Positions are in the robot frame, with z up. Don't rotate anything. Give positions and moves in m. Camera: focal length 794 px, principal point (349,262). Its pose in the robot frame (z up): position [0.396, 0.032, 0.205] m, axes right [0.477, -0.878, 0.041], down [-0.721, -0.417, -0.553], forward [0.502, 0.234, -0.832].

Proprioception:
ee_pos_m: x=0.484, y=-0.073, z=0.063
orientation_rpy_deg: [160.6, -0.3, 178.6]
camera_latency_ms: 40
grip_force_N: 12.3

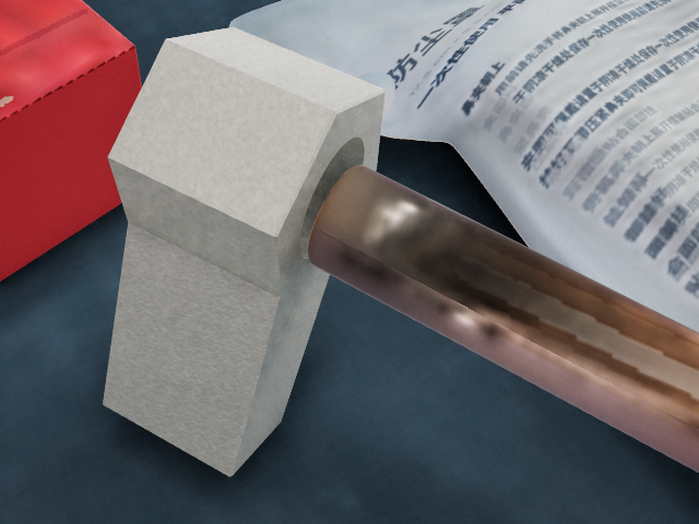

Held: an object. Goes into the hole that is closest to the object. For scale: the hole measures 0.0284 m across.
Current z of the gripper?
0.063
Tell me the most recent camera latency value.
40 ms
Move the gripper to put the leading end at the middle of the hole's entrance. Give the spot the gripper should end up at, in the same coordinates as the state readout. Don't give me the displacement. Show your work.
Now at x=0.484, y=-0.073, z=0.063
Move by x=0.003, y=0.002, z=0.001
x: 0.484 + 0.003 = 0.487
y: -0.073 + 0.002 = -0.071
z: 0.063 + 0.001 = 0.064
Answer: x=0.487, y=-0.071, z=0.064
